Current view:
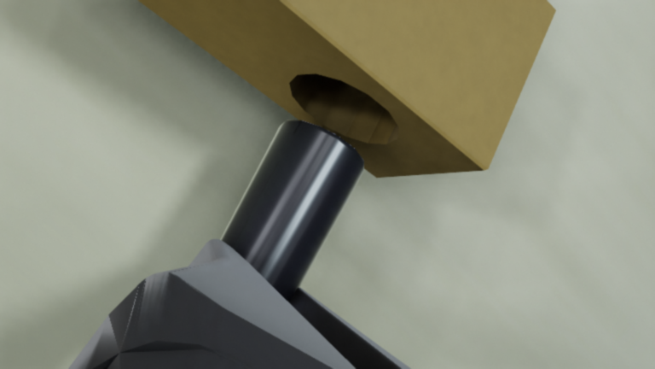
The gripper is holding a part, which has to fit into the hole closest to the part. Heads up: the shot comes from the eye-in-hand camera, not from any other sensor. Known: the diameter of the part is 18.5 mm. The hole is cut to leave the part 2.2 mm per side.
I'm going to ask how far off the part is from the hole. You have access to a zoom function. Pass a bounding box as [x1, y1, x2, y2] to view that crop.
[220, 20, 480, 280]
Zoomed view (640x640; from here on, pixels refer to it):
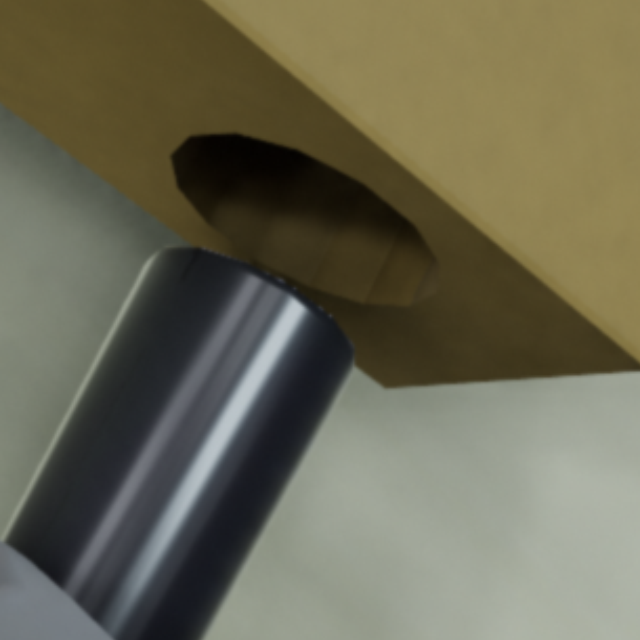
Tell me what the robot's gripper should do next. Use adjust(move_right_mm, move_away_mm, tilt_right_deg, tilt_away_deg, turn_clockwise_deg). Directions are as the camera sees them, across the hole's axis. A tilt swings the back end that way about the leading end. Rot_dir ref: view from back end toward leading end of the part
adjust(0.4, -5.8, 1, 0, 0)
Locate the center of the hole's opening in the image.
(303, 224)
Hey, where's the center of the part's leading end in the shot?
(254, 309)
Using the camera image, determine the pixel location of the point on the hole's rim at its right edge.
(436, 293)
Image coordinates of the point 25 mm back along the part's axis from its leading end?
(104, 588)
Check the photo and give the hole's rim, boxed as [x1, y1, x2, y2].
[171, 134, 439, 306]
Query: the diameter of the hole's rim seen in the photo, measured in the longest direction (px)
295 px
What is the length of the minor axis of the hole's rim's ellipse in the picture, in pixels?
117 px
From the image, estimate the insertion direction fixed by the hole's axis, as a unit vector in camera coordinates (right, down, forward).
[0.43, -0.85, 0.29]
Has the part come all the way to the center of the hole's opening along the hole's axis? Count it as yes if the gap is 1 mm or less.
no
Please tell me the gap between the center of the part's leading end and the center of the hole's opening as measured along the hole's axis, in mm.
6 mm
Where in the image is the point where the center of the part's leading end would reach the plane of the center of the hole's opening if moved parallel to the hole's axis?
(286, 247)
